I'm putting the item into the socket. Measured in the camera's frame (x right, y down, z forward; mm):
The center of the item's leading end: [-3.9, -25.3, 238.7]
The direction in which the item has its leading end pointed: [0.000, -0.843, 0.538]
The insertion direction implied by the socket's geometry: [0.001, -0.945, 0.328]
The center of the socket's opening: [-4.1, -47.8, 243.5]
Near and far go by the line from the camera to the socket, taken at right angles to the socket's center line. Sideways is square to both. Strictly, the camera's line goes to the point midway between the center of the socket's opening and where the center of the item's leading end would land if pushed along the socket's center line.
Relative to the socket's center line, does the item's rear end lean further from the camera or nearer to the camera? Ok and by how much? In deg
13° nearer

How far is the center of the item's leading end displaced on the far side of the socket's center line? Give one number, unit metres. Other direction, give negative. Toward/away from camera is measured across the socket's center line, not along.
0.0028

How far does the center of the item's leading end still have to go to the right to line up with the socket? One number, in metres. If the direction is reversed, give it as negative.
-0.0002
